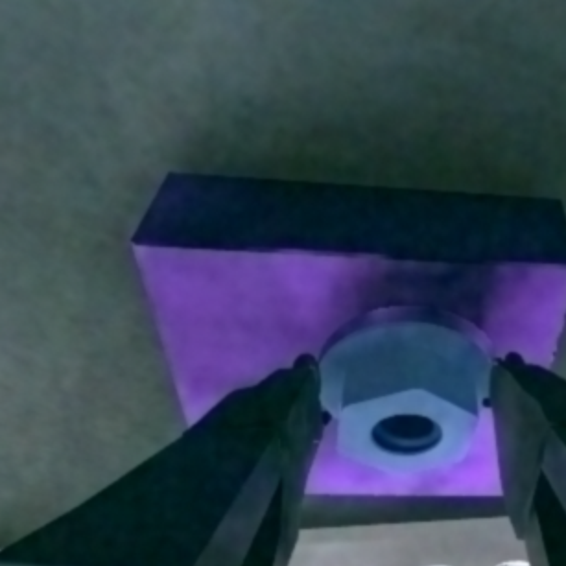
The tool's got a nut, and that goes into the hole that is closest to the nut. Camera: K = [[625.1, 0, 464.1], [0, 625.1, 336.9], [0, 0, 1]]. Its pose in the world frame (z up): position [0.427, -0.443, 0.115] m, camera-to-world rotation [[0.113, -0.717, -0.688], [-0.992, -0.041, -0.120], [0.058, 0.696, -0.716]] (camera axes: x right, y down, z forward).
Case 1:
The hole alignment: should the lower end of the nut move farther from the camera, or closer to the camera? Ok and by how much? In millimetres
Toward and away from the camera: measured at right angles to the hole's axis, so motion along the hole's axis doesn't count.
8.9 mm farther
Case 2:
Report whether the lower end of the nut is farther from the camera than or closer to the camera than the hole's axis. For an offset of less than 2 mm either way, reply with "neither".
Closer
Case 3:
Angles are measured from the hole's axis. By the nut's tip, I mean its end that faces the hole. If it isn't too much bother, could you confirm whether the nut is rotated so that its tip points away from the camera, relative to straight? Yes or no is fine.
No
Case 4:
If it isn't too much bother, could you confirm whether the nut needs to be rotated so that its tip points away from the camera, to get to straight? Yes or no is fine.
Yes
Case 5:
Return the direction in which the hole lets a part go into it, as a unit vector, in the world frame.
[0.00, 0.00, -1.00]
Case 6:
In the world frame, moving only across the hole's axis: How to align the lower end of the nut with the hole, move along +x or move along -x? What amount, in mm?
8.9 mm -x
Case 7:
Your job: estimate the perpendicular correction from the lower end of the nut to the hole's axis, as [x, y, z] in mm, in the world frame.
[-8.9, -1.0, 0.0]
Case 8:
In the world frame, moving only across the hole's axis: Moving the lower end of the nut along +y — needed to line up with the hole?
No
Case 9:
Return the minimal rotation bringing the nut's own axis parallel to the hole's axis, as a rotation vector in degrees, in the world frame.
[-1, 2, 0]
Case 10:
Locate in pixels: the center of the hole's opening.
(409,373)
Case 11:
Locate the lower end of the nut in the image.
(406,382)
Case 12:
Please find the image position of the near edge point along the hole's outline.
(410,305)
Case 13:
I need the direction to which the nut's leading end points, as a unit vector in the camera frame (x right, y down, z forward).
[-0.06, -0.72, 0.69]
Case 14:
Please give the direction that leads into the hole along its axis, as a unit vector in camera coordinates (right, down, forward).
[-0.06, -0.70, 0.72]
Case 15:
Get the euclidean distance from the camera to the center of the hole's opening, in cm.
13.5 cm
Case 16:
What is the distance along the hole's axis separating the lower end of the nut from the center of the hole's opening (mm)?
10.5
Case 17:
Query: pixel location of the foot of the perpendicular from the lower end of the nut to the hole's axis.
(409,411)
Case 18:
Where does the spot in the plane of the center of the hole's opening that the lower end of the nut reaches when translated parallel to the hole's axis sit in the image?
(407,343)
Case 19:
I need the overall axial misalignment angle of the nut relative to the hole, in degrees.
2
